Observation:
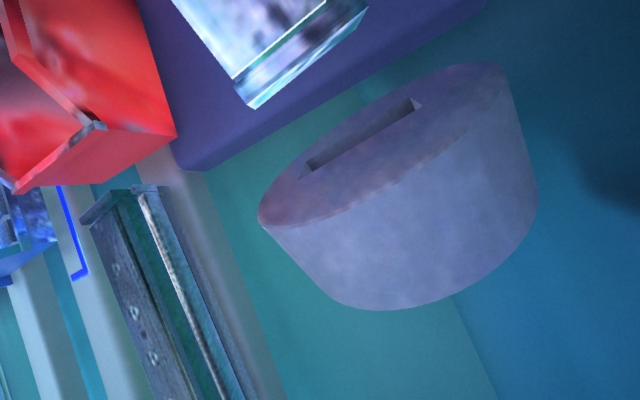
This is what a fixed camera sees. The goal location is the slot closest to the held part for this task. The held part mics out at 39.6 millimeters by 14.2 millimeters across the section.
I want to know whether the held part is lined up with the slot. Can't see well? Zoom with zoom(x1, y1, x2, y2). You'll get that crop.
zoom(190, 0, 490, 300)
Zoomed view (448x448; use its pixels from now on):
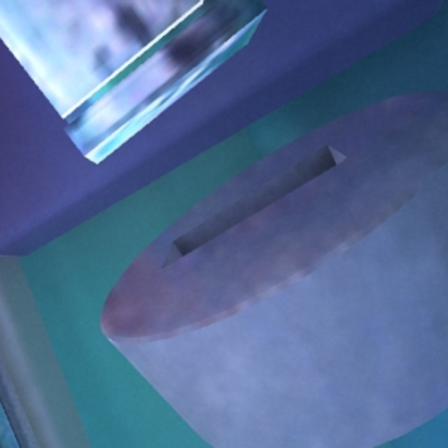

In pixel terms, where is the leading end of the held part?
[172, 95]

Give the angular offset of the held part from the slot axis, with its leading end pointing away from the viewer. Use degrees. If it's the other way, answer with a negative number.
-5.7

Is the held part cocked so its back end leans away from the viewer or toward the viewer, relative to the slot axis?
away

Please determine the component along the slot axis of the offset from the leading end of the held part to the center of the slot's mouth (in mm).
26.1 mm

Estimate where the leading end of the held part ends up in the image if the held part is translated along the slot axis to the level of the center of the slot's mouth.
[242, 209]

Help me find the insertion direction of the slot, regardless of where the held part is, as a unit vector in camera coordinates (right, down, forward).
[0.56, 0.74, 0.37]

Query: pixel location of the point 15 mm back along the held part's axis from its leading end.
[120, 17]

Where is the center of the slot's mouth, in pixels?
[243, 207]

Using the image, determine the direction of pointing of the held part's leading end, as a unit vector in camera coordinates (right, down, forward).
[0.59, 0.76, 0.27]

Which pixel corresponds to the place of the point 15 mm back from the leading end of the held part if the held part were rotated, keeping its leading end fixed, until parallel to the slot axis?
[121, 12]

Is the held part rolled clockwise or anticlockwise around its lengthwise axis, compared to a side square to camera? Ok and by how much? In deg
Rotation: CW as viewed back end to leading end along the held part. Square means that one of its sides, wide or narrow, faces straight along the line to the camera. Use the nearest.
anticlockwise, 10.6 degrees

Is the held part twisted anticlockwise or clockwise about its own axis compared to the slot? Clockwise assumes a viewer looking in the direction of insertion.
anticlockwise

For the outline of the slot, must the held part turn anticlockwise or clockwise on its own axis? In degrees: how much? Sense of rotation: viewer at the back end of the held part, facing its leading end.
clockwise, 18.4 degrees

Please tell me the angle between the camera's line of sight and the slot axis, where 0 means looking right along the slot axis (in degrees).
75.5 degrees

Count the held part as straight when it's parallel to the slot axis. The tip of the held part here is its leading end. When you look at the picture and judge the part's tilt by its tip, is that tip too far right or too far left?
The tip is too far right.
